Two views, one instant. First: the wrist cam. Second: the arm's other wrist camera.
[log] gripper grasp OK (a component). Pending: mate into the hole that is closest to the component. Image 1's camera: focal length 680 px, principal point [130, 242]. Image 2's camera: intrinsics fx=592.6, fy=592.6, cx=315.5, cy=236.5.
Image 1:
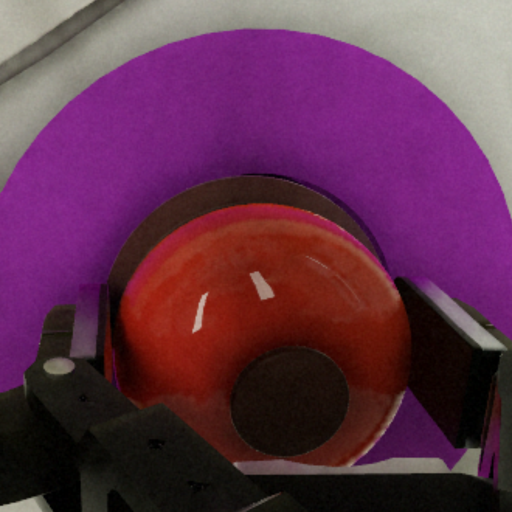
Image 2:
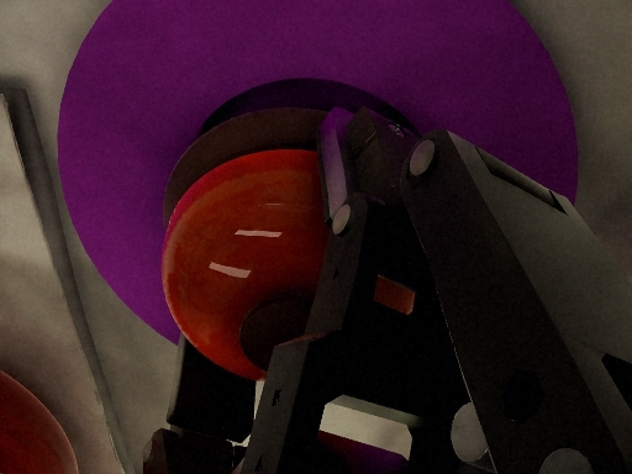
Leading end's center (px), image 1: [241, 317]
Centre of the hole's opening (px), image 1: [256, 316]
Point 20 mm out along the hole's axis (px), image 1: [279, 339]
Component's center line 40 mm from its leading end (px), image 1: [283, 392]
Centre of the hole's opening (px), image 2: [309, 207]
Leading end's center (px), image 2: [295, 224]
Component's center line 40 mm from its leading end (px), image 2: [286, 329]
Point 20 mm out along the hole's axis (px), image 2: [301, 245]
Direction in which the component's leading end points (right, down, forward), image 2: [0.02, -0.60, 0.80]
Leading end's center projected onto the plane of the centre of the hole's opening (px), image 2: [296, 217]
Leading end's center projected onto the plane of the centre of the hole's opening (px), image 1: [237, 312]
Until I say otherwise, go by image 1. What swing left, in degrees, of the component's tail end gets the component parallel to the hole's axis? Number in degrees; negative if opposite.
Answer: -2
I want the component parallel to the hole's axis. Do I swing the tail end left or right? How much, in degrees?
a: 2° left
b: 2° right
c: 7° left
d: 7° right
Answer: b
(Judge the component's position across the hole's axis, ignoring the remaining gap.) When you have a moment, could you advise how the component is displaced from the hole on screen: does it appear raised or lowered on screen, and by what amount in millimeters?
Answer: Raised, 1.1 mm
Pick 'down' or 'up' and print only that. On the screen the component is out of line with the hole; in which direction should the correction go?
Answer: down
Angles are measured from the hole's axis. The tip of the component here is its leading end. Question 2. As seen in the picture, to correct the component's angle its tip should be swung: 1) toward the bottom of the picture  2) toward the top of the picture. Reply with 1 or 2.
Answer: 1
